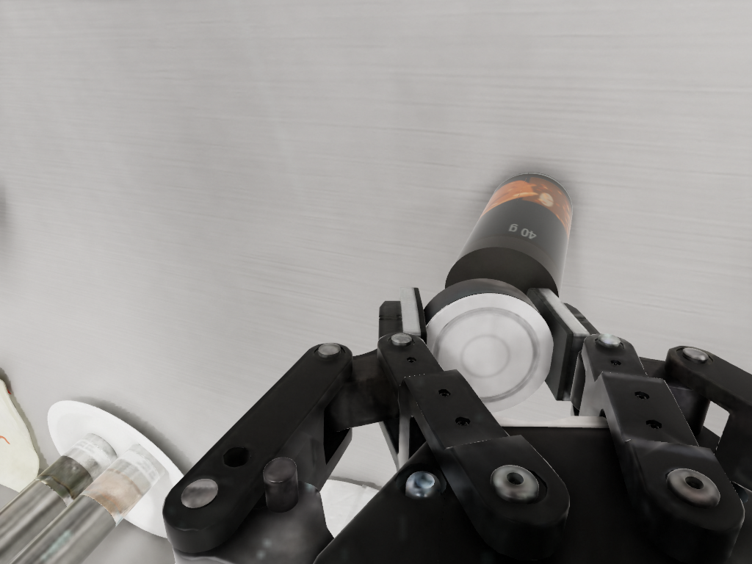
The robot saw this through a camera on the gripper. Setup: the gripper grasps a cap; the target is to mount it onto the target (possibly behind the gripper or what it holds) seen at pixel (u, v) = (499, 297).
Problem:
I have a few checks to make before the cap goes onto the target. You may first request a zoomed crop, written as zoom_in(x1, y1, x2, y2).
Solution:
zoom_in(360, 210, 620, 470)
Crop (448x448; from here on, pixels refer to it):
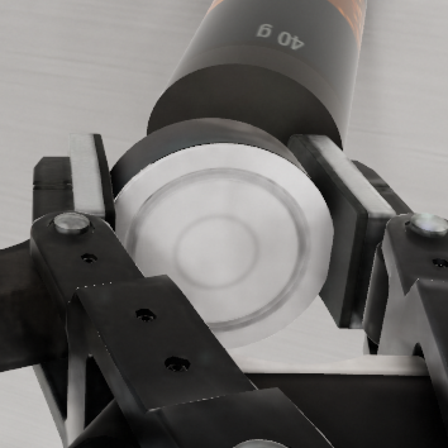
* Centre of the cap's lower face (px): (203, 219)
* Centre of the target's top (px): (240, 151)
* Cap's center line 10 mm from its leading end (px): (213, 245)
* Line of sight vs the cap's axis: 29 degrees
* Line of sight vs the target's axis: 33 degrees
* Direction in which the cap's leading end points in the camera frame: [0.02, -0.35, 0.94]
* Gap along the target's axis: 24.1 mm
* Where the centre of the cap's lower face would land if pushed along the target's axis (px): (227, 153)

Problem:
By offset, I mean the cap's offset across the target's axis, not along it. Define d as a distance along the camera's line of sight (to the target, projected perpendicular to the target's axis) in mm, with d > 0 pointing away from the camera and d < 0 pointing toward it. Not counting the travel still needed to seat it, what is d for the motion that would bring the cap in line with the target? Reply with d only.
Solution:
-1.5

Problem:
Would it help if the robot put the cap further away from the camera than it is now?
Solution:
No

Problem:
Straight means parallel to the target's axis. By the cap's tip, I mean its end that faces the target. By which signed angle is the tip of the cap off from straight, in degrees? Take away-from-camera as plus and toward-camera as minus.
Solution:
+15°

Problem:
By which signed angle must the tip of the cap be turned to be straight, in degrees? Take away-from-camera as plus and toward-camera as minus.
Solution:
-15°

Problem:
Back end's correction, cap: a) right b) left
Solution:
b

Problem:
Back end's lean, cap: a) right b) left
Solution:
a
